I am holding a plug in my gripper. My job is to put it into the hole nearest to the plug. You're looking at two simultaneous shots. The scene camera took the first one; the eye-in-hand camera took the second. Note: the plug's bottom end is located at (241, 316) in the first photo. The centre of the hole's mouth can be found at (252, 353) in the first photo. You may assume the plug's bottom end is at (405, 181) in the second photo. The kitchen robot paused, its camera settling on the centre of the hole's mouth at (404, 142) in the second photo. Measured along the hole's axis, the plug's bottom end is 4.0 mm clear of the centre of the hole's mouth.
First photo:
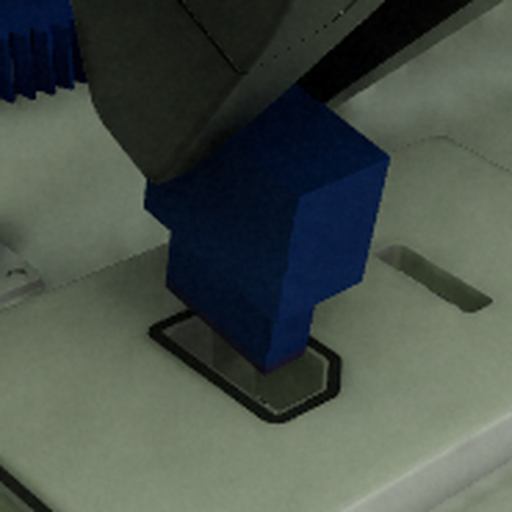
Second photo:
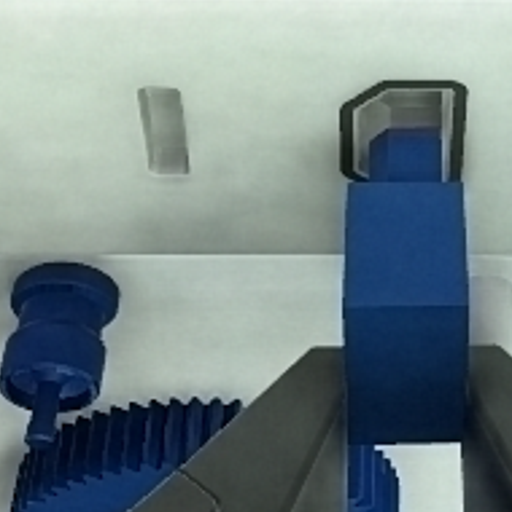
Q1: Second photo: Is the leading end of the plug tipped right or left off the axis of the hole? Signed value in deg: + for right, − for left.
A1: 0

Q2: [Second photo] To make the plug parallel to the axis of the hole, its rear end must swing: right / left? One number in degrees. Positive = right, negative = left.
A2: 0

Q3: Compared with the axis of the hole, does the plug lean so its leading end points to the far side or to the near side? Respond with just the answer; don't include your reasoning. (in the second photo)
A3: far side

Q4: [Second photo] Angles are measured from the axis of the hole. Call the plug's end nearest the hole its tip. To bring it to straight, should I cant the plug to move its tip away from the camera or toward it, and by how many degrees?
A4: Tip toward the camera, 10°

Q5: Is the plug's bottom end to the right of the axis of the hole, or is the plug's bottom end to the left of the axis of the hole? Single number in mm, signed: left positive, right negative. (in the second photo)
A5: -0.1

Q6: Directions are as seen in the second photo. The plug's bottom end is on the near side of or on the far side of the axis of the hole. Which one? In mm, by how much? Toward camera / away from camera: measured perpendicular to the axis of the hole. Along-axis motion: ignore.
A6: 1.7 mm to the far side

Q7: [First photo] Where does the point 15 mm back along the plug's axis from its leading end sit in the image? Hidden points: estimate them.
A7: (258, 208)

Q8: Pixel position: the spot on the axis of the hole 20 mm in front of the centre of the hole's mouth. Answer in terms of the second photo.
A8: (404, 302)

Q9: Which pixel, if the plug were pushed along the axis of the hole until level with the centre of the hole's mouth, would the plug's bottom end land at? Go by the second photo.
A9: (405, 151)

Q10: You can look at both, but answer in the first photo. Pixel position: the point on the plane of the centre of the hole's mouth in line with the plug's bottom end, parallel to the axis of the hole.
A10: (241, 346)
